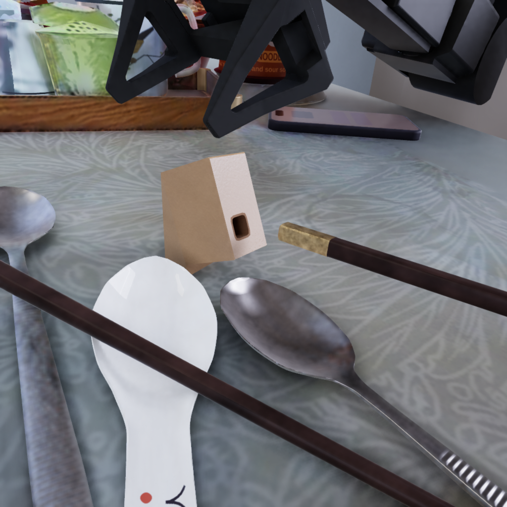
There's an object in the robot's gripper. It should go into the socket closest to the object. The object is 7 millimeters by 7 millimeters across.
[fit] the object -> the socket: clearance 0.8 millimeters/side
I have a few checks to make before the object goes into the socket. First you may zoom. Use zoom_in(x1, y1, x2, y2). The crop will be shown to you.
zoom_in(200, 180, 340, 320)
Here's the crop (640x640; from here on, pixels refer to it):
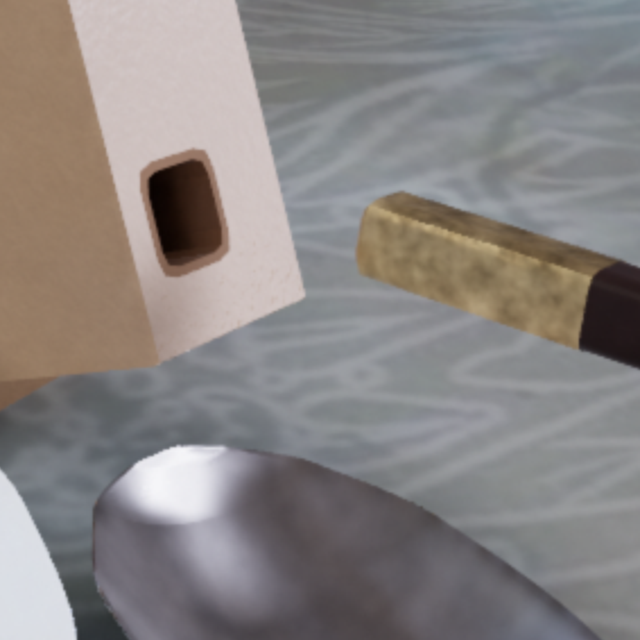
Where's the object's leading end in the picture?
(373, 230)
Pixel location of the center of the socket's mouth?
(185, 212)
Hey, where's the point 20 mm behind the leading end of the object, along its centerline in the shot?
(580, 298)
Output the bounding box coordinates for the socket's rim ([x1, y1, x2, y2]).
[143, 155, 226, 271]
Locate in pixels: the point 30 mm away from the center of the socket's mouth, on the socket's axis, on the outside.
(473, 165)
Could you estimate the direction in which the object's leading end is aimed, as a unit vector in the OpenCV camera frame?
[-0.80, -0.30, 0.51]
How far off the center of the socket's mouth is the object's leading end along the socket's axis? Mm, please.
14 mm
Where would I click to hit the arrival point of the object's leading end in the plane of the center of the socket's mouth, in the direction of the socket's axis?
(246, 248)
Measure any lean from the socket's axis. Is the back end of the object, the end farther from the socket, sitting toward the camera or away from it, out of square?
Away from it
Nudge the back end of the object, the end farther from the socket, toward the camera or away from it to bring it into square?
Toward the camera
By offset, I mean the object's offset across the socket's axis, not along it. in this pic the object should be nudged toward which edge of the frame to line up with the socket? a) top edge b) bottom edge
a
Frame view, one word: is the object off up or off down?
down
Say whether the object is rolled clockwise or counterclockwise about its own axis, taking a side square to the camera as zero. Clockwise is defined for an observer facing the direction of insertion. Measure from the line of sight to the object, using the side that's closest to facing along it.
counterclockwise
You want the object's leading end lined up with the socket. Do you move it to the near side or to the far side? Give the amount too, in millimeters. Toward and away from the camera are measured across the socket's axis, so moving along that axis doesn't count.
near side, 8 mm
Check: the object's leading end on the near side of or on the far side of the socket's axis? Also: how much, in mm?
far side, 8 mm
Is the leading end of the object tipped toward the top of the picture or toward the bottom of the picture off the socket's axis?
up
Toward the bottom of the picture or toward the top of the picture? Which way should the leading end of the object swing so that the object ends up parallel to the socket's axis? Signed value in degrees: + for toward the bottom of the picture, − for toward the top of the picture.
23
